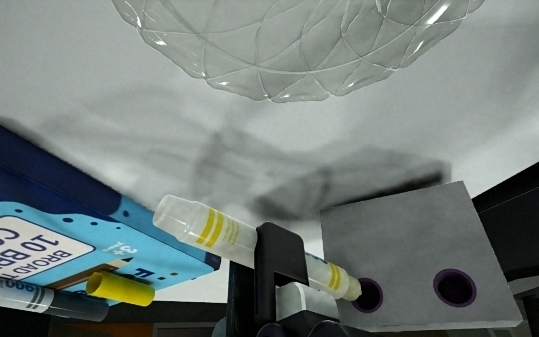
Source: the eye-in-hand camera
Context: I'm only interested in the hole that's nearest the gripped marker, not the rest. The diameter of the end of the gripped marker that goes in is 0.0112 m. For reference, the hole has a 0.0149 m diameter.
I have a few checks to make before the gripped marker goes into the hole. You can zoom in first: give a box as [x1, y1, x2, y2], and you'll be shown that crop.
[290, 227, 400, 337]
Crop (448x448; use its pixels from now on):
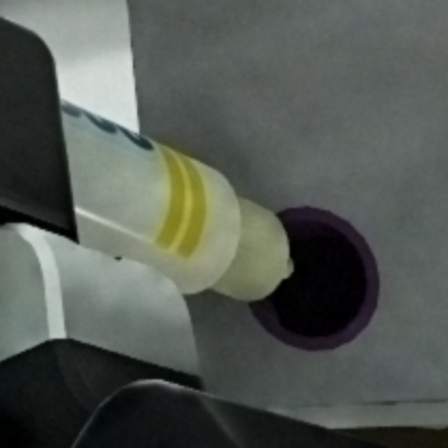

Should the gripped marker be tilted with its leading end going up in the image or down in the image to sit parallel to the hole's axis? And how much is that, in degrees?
Up, 5 degrees

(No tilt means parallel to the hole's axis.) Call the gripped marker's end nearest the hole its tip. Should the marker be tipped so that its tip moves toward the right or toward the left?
Its tip should move toward the left.

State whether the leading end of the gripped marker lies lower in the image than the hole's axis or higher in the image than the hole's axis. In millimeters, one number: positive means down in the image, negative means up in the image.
+1.4

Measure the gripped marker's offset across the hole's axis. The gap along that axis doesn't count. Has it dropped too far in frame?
Yes
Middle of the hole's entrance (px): (308, 276)
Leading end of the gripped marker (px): (287, 268)
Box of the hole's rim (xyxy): [252, 219, 366, 337]
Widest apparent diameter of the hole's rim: 122 px
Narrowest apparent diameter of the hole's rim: 110 px
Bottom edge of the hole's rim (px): (319, 337)
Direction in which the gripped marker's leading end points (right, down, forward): [0.75, 0.46, 0.47]
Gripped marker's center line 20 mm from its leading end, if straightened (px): (247, 231)
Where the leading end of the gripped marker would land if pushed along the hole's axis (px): (309, 287)
